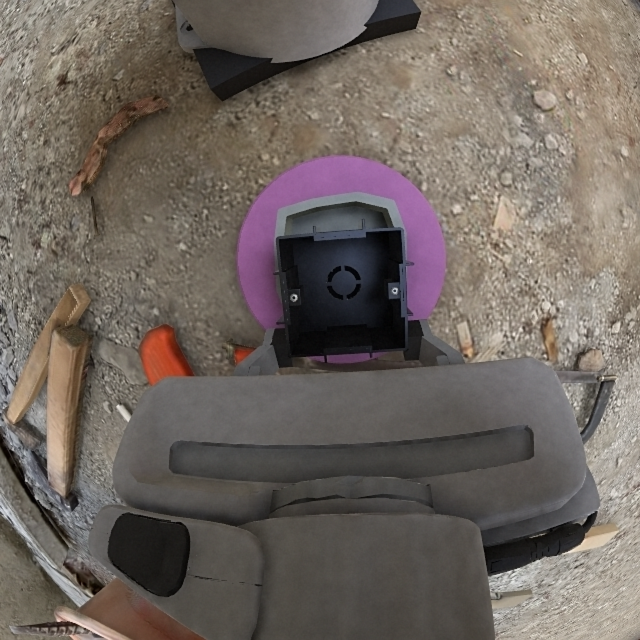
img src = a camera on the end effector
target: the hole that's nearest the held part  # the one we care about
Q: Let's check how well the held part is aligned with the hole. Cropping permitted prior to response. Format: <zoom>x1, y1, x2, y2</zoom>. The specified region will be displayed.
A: <zoom>200, 160, 480, 440</zoom>
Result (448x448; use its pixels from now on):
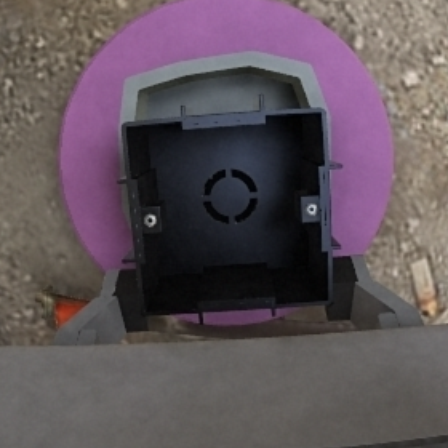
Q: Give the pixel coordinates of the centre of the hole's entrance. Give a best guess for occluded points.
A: (225, 162)
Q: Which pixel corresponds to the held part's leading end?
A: (230, 196)
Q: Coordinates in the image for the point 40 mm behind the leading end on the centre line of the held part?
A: (230, 212)
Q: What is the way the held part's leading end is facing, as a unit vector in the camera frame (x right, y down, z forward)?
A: [0.07, -0.24, 0.97]
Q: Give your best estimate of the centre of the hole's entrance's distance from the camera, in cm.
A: 20.9 cm
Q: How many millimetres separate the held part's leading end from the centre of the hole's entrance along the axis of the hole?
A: Can't tell exactly when looking along the axis: about 0 to 6 mm. A side view would help.
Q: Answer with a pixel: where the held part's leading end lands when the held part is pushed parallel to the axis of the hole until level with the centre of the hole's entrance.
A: (230, 195)
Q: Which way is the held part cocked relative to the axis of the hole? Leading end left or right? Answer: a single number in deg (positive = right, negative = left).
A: -1
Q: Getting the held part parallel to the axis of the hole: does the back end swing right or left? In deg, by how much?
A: Left, 1°
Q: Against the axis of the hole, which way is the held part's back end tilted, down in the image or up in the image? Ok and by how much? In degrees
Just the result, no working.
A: 0°
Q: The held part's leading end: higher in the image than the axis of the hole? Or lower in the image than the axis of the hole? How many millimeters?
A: Lower, 13.5 mm
